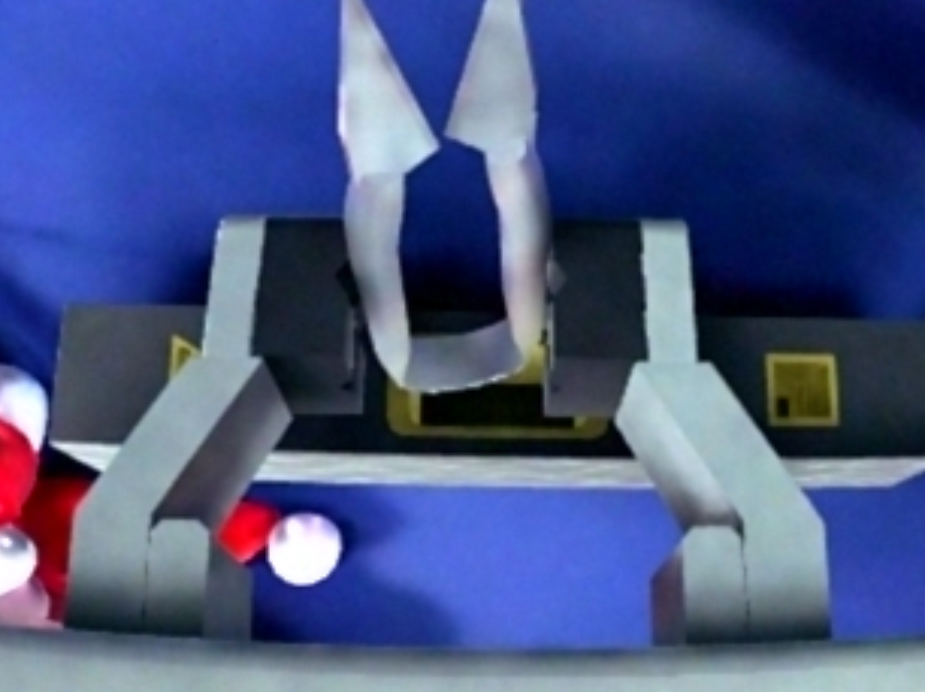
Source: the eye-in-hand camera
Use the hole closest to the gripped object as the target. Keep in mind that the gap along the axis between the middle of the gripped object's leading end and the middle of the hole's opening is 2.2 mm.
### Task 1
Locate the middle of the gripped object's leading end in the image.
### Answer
[460, 362]
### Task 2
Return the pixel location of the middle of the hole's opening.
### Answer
[498, 385]
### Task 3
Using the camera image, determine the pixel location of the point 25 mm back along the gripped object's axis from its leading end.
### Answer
[456, 309]
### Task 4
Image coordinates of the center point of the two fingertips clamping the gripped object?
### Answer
[454, 230]
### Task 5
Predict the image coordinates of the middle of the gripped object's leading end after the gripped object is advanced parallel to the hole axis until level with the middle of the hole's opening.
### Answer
[461, 366]
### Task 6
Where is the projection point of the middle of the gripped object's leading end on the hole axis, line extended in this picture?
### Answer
[498, 382]
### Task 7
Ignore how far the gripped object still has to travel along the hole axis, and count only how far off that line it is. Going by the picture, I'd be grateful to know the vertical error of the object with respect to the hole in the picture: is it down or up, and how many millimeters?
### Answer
Up, 2.9 mm
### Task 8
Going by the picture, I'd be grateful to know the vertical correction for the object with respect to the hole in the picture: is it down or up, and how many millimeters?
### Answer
Down, 2.9 mm
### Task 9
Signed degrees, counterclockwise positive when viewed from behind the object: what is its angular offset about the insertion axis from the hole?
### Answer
+11.4
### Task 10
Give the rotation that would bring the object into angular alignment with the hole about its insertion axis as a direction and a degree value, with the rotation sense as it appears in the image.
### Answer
clockwise 11.4 deg
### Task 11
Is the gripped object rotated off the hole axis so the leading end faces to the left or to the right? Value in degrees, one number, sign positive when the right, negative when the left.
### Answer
0.1
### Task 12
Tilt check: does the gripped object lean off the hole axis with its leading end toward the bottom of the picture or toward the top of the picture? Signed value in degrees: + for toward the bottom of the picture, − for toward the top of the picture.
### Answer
0.6
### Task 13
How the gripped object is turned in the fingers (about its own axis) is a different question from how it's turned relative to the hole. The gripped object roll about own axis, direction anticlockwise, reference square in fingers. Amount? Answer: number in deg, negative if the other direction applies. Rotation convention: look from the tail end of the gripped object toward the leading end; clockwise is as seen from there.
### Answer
10.9
